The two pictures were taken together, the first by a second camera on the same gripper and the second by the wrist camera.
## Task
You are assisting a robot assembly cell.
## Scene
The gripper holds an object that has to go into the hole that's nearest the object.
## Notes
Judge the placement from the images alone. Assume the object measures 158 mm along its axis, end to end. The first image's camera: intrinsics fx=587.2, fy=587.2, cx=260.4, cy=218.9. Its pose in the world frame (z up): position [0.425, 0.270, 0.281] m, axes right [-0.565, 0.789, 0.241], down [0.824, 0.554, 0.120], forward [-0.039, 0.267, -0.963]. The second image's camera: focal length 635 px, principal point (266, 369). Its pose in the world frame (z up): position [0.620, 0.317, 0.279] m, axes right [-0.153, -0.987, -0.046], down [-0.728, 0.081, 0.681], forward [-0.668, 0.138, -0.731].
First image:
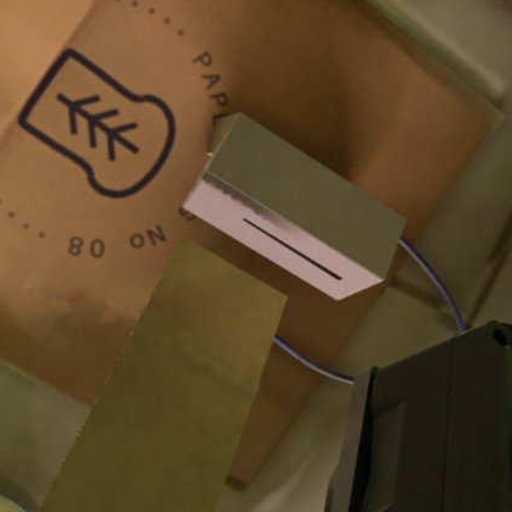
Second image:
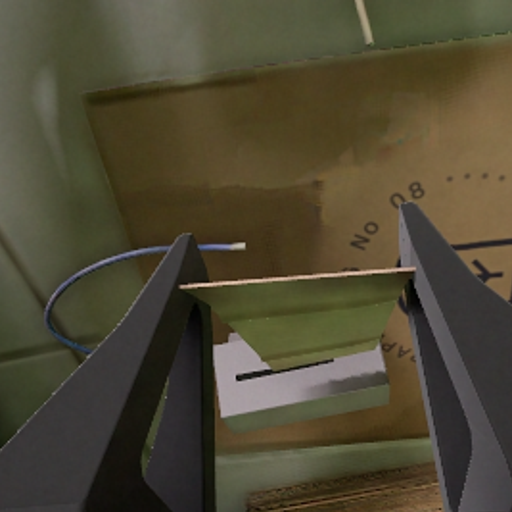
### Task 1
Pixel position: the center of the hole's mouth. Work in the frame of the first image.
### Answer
(292, 250)
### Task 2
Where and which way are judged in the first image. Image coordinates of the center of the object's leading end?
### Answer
(235, 267)
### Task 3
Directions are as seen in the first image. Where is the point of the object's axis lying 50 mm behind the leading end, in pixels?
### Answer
(185, 386)
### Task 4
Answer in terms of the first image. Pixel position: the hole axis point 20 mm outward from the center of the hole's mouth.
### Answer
(273, 292)
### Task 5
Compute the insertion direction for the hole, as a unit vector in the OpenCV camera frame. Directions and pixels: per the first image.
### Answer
[0.40, -0.79, 0.46]
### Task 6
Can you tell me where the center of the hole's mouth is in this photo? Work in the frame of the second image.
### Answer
(284, 368)
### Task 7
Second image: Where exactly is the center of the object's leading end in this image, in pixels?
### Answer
(324, 359)
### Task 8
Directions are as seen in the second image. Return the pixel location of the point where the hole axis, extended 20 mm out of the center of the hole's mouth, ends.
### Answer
(278, 352)
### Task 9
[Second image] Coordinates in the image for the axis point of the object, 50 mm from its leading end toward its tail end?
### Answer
(319, 345)
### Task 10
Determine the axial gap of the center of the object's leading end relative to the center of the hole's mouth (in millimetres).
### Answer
22.5 mm
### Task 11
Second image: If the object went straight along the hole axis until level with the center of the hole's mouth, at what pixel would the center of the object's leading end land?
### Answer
(327, 377)
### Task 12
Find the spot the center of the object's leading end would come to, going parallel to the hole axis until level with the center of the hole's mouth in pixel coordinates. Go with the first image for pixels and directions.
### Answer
(260, 218)
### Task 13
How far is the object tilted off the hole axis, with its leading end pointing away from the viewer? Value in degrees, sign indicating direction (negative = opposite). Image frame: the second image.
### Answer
15
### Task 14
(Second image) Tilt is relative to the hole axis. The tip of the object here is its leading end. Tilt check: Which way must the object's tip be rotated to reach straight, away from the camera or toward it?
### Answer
The tip must be rotated 15° toward the camera.
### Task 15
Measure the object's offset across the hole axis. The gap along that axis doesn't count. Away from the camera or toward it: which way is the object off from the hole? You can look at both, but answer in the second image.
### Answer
toward
